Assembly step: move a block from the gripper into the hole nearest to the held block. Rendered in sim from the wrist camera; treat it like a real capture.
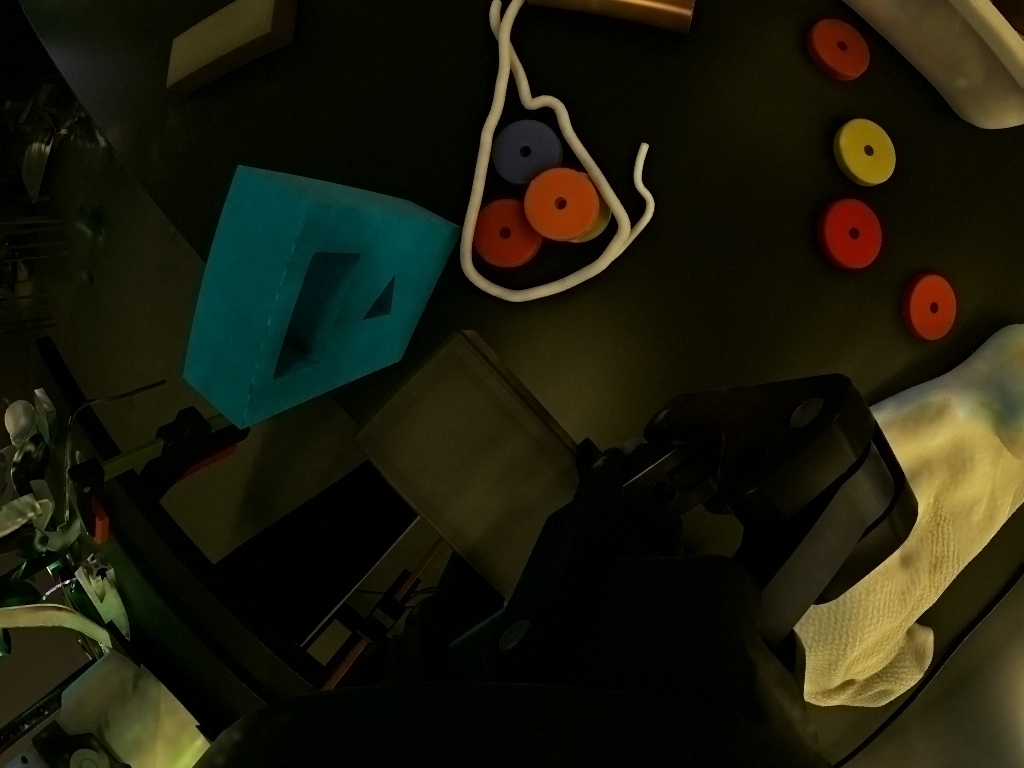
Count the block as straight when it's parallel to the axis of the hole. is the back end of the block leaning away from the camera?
yes

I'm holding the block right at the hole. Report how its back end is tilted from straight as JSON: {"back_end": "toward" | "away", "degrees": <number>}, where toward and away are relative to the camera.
{"back_end": "away", "degrees": 9}

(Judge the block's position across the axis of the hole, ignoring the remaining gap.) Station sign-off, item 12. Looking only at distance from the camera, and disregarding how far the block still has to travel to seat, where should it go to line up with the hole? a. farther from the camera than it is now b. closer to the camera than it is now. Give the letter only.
a

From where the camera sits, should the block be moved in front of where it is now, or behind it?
behind

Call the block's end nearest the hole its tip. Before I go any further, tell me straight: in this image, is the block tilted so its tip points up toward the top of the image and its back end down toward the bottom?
Yes

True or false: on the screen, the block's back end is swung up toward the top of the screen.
False

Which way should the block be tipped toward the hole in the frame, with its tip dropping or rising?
dropping
